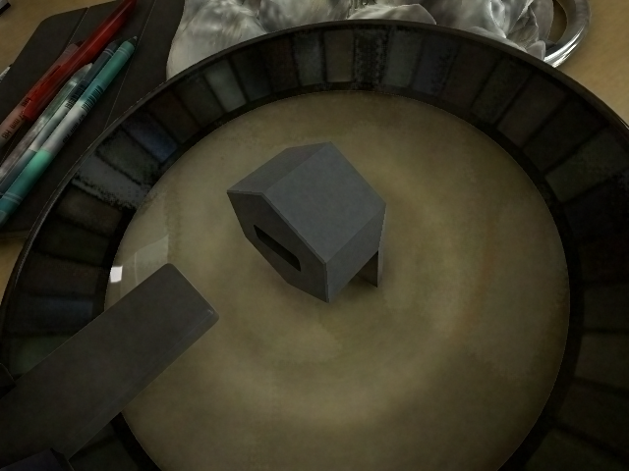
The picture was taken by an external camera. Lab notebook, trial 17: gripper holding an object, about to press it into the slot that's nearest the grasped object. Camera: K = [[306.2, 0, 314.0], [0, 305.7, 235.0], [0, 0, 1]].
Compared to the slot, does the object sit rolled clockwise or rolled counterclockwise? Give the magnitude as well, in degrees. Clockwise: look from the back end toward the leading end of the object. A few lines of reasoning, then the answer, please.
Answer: Across its leading end, its midline runs from [173, 264] to [219, 314]
Matched to the slot, that would run from [175, 266] to [218, 313]
So it's rolled about 7° clockwise
=> Clockwise, 7°
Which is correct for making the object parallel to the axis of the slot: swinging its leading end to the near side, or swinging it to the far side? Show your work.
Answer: Leading end at [195, 288]
30 mm back along its center line: [73, 392]
If it were straight, that would be at [68, 392]
The difference has a component of 3.6 px to the far side
At about 2.28 px/mm, that's 3.6 / 2.28 = 1.6 mm
Its back end leans asin(1.6 / 30) = 3° that way, so its leading end points to the near side
=> Far side
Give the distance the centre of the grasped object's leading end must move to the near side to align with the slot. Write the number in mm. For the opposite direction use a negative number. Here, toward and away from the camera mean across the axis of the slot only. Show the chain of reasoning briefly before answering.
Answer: Leading end at [195, 288], slot at [276, 247]
Gap along the axis ≈ 23.6 mm
Pushed straight in, it lands at [269, 228]
Its miss has a component of 7.2 px to the near side
Scale that way ≈ 1.09 px/mm
Offset = 7.2 / 1.09 = 6.6 mm
=> -6.6
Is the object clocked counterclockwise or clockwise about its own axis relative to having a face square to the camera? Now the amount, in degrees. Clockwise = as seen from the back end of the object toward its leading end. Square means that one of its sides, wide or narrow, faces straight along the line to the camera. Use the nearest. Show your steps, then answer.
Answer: Across its leading end, its midline runs from [173, 264] to [219, 314]
Square to the camera, that would run from [168, 259] to [221, 316]
So it's rolled about 29° counterclockwise
=> Counterclockwise, 29°
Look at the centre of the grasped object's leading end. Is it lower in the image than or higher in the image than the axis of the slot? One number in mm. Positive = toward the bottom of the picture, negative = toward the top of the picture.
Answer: -5.5
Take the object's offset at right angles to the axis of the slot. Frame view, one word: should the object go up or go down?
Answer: down
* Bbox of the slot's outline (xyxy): [252, 222, 301, 273]
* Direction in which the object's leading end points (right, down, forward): [0.69, -0.64, 0.35]
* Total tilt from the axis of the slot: 3°
